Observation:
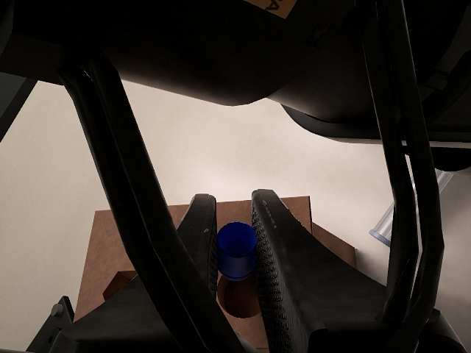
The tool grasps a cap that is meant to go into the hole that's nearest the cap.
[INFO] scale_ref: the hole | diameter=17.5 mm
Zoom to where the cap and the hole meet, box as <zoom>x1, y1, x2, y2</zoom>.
<zoom>150, 203, 300, 353</zoom>
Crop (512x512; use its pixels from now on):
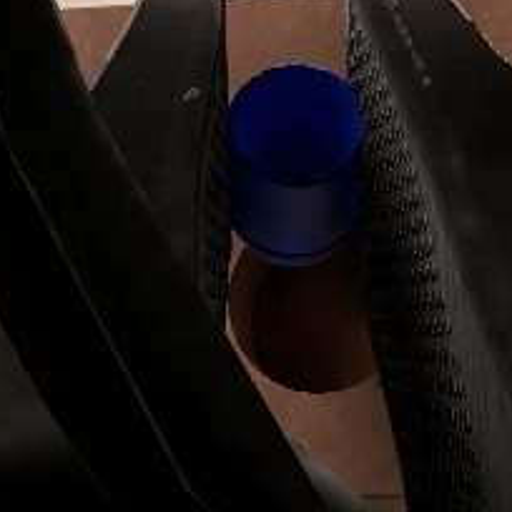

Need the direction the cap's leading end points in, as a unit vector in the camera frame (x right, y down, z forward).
[-0.01, 0.63, 0.78]

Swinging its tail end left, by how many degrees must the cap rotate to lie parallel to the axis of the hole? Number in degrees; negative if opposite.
12

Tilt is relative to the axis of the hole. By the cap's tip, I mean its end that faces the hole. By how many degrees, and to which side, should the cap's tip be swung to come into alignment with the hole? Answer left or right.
12 degrees, right

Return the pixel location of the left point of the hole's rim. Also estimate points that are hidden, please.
(227, 299)

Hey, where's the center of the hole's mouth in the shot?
(320, 294)

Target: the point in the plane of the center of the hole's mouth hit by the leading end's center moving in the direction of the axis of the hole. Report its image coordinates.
(307, 237)

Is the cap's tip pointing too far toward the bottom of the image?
Yes

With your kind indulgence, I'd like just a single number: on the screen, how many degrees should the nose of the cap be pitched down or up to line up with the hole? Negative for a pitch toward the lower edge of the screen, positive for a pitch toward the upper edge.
+9°

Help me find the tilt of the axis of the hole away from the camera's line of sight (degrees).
18

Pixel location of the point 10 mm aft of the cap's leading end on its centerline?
(295, 160)

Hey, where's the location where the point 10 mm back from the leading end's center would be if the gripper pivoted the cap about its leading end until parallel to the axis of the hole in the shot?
(271, 179)

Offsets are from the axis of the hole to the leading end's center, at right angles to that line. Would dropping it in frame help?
Yes

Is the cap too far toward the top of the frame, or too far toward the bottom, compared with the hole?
Too far toward the top

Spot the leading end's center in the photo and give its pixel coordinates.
(293, 215)

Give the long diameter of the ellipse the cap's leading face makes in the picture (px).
120

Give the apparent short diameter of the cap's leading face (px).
108

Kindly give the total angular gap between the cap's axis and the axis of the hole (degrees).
15
